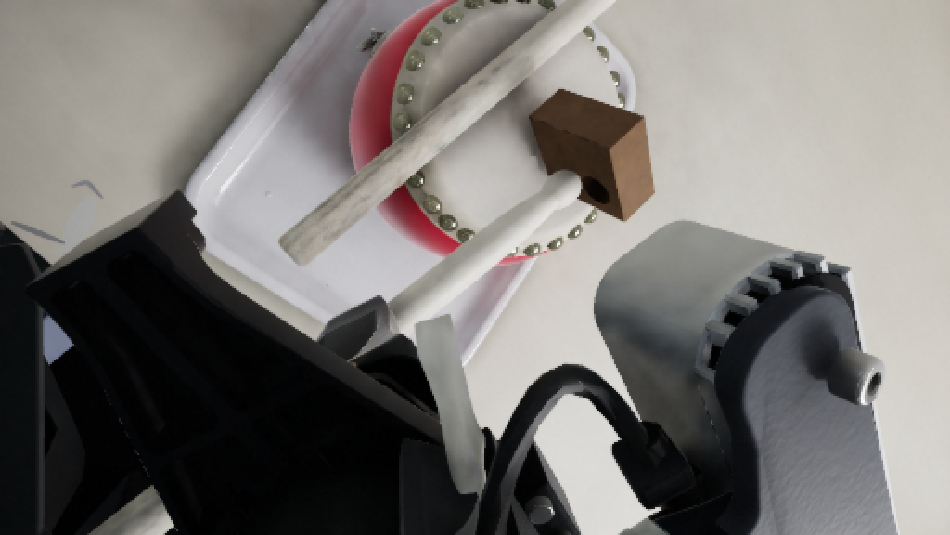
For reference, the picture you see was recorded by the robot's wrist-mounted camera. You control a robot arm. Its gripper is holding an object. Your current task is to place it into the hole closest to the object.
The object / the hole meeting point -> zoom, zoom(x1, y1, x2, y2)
zoom(490, 150, 680, 340)
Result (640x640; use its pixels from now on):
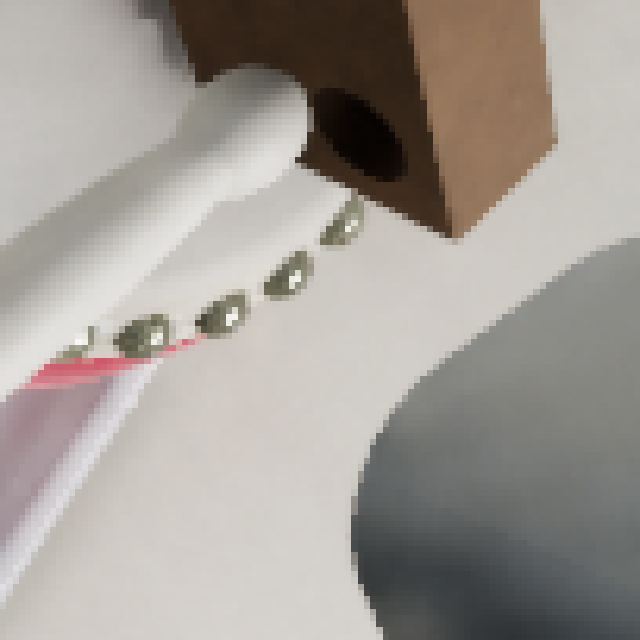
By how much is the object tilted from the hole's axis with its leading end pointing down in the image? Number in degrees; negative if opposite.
+4
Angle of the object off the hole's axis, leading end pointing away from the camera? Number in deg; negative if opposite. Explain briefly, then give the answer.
If it were straight, the object would be seen about 64° from end-on
It's seen about 57° from end-on
Its back end leans 64 - 57 = 7° toward the camera, so its leading end points away from the camera
Final answer: +7
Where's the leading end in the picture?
(293, 89)
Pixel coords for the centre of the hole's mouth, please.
(358, 134)
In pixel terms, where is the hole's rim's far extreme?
(337, 152)
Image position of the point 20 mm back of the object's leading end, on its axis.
(182, 178)
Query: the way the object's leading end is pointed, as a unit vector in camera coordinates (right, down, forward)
[0.74, -0.59, 0.33]
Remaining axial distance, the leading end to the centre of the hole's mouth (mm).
2.5 mm
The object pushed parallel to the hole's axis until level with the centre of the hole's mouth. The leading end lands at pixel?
(306, 77)
